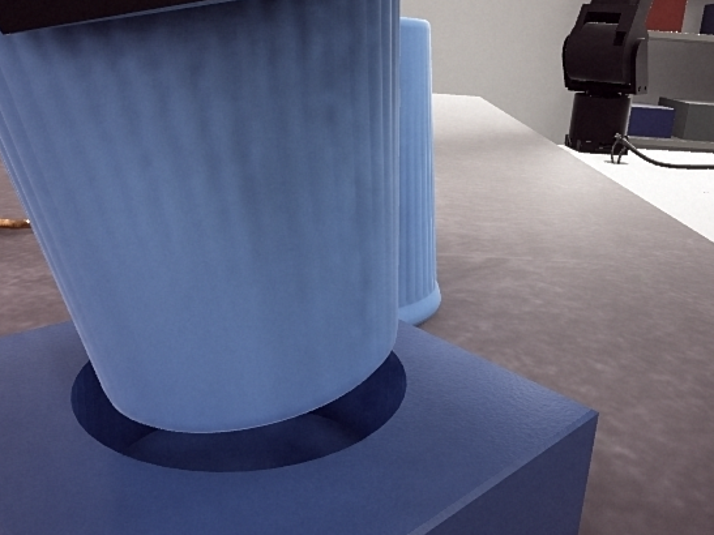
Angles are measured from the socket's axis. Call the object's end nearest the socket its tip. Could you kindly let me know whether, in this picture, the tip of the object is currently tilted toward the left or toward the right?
The tip is tilted toward the right.

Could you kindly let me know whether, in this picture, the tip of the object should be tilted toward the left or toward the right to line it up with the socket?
The tip should be tilted toward the left.

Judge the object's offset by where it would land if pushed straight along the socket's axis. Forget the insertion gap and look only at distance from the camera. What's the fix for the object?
Move it away from the camera.

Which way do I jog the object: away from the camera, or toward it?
away

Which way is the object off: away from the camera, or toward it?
toward

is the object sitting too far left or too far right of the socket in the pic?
too far right

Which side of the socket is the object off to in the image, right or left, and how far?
Right, 1.8 mm
